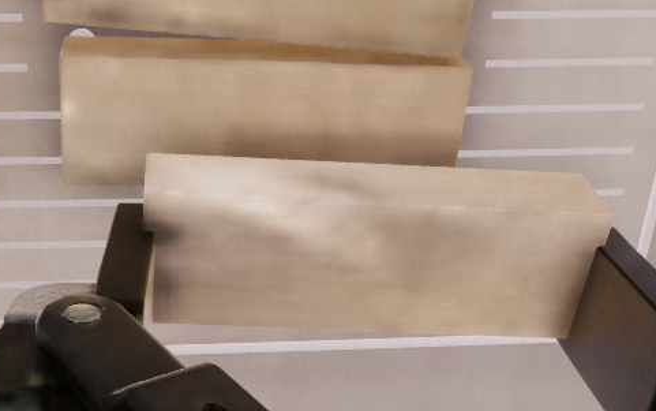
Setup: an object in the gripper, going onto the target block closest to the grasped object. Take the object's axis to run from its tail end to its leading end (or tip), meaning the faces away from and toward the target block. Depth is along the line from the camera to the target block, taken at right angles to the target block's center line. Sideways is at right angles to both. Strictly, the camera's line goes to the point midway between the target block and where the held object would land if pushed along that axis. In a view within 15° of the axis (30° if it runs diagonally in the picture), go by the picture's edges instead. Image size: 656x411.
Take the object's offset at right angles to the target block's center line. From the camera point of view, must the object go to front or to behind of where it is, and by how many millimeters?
To front, 17.5 mm

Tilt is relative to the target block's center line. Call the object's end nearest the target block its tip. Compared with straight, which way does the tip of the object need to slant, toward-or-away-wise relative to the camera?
Away from the camera

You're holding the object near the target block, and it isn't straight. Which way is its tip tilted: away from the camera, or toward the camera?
toward

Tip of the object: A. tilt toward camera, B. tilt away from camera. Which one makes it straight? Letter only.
B

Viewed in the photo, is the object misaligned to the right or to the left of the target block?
Right

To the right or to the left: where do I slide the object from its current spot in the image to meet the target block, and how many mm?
To the left, 8.9 mm

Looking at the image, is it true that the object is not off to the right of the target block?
No

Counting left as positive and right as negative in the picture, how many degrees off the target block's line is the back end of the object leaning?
3°
